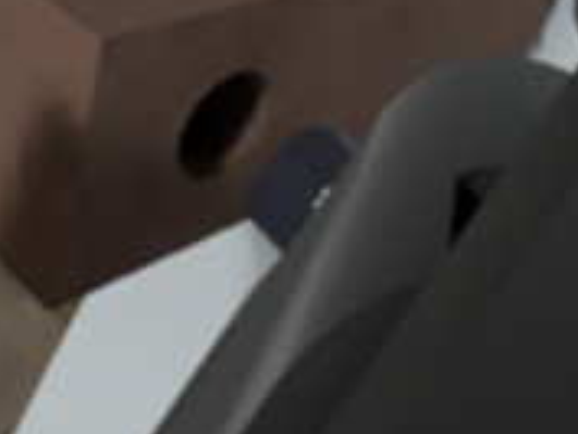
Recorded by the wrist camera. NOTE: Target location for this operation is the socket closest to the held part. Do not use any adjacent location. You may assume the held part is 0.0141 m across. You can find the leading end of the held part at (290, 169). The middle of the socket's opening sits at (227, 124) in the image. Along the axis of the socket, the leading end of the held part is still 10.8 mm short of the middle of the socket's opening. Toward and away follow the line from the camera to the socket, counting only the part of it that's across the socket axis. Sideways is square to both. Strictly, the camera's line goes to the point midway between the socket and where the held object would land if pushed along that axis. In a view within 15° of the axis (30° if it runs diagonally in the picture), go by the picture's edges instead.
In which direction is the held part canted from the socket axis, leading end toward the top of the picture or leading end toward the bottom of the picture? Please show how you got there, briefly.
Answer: Leading end at (290, 169)
10 mm back along its center line: (345, 226)
If it were straight, that would be at (350, 215)
The difference has a component of 11.7 px toward the bottom of the picture
At about 9.31 px/mm, that's 11.7 / 9.31 = 1.3 mm
Its tail end leans asin(1.3 / 10) = 7° that way, so its leading end points toward the top of the picture
Answer: Up

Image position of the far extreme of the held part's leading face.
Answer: (310, 184)

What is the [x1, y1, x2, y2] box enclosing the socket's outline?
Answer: [177, 70, 273, 179]

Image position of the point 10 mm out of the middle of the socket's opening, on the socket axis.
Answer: (283, 166)

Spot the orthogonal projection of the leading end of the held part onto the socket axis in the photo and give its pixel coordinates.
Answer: (287, 170)

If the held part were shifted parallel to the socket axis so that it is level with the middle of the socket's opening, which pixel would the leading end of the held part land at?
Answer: (230, 124)
